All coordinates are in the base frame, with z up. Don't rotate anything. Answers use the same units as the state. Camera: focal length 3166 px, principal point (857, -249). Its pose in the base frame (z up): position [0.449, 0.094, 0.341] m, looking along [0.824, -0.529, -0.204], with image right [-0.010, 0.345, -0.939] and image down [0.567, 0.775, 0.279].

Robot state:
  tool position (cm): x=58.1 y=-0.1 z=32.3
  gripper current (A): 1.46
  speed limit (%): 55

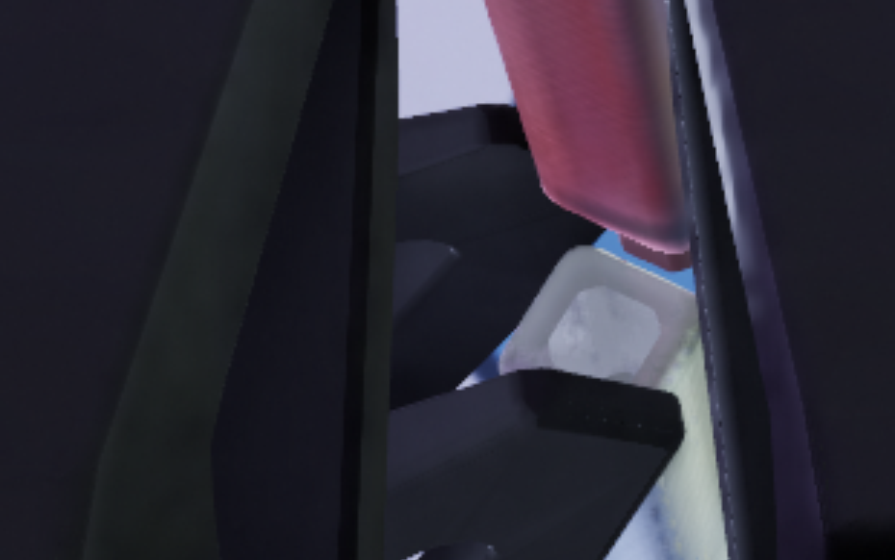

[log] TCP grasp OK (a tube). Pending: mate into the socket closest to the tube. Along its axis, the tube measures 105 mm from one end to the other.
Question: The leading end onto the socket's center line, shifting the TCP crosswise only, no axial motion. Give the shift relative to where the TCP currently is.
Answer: x=0.0 y=0.5 z=0.7
